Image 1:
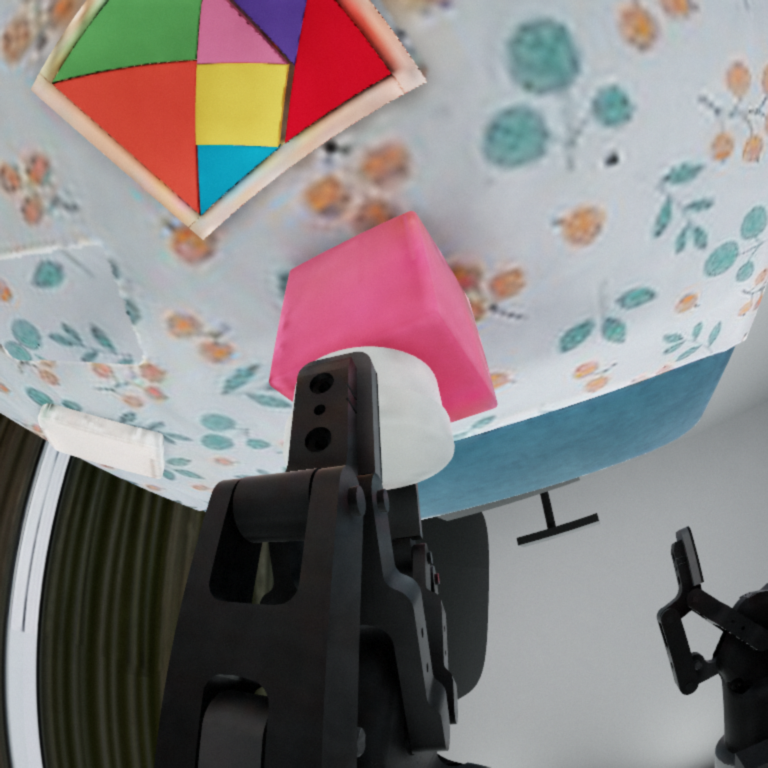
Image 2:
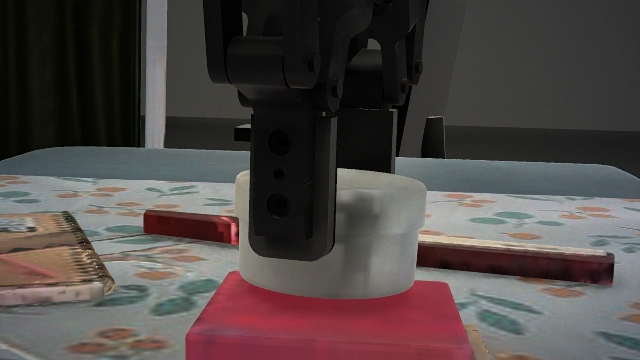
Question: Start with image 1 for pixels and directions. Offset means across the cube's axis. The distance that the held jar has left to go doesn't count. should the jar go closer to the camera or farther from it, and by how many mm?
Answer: farther from the camera, 11.2 mm

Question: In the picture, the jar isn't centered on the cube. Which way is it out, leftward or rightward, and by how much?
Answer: Leftward, 9.8 mm

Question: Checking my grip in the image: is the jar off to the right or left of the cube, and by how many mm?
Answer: Left, 9.8 mm

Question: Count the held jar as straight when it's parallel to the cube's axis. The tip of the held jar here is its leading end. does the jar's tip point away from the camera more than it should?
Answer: yes

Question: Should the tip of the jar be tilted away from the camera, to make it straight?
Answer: No
